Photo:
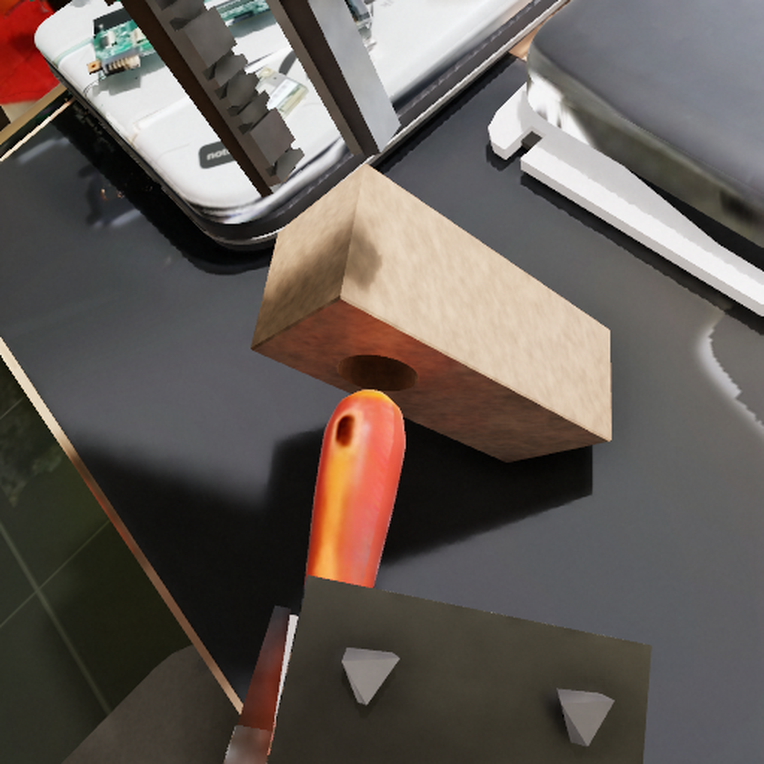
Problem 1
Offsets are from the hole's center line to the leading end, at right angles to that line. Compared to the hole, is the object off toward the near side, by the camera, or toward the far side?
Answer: Toward the near side, 4.2 mm.
